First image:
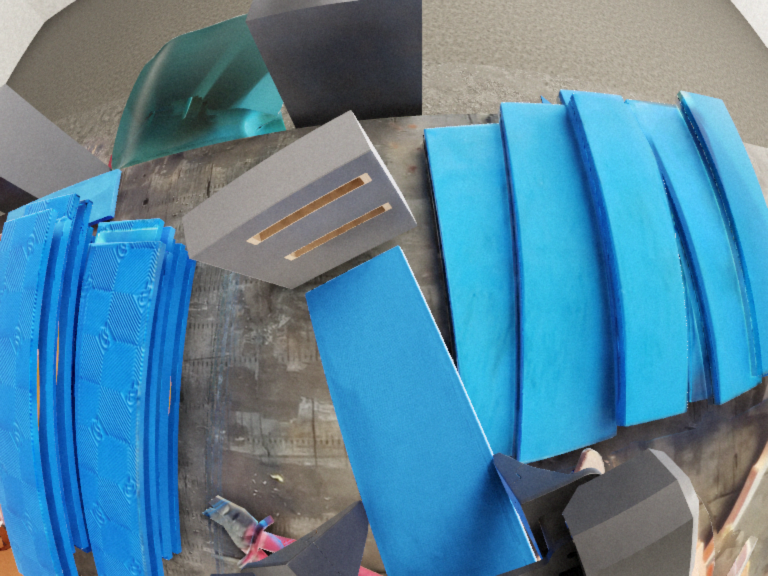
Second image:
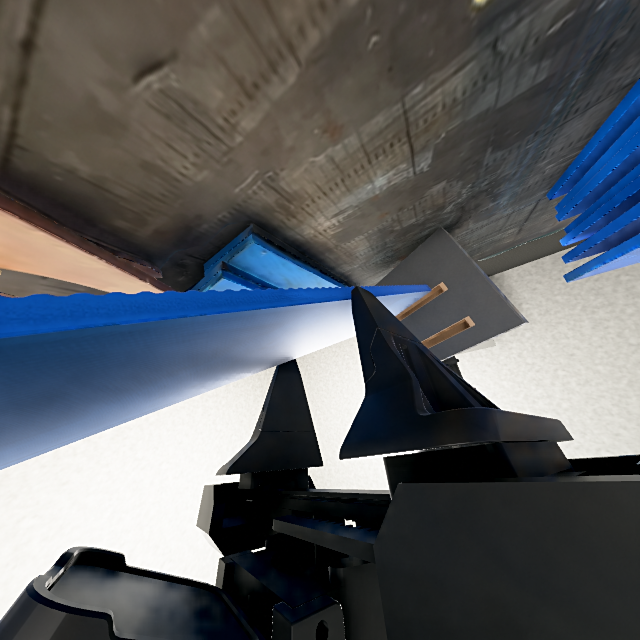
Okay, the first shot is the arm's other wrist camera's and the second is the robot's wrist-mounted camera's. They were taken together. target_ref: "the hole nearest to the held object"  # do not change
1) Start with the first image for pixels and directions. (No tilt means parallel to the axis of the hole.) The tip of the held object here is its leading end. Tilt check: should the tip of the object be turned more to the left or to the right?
left

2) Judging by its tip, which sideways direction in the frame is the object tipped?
Right

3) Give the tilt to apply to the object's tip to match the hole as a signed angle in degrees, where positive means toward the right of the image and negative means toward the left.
-2.9°

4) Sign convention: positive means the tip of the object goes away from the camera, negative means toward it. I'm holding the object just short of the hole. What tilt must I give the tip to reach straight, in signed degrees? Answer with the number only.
-10.3

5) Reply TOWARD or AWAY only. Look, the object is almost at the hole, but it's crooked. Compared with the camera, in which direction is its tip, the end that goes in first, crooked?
AWAY

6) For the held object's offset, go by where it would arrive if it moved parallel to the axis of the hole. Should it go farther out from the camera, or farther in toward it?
Farther out from the camera, 2.0 mm.

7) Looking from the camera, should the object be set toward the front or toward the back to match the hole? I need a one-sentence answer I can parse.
It should be set toward the back.

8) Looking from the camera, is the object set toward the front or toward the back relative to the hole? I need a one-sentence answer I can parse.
It is set toward the front.
